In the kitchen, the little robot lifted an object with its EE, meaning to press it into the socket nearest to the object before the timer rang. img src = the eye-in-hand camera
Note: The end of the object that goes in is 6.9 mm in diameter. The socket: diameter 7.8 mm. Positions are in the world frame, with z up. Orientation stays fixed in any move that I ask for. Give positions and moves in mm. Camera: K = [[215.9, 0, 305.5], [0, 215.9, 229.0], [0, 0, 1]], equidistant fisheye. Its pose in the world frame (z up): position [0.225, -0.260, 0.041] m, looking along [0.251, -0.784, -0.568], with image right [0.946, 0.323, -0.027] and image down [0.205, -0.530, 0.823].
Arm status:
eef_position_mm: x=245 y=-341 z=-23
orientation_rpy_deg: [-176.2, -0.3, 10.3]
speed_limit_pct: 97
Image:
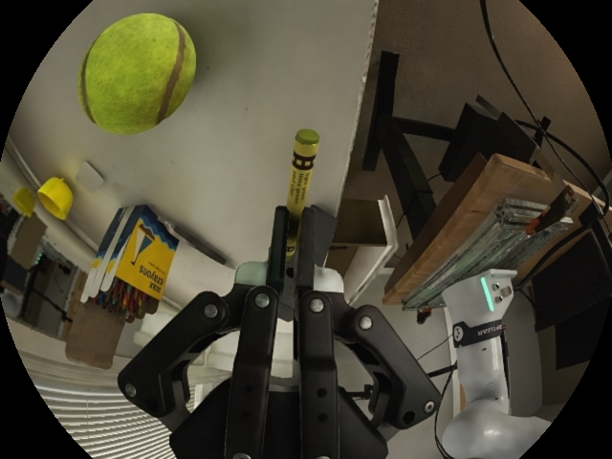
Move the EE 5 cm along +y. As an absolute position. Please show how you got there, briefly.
Now at x=245 y=-341 z=-23
Move by x=0 y=50 z=0
x: 245 + 0 = 245
y: -341 + 50 = -291
z: -23 + 0 = -23
Final answer: x=245 y=-291 z=-23
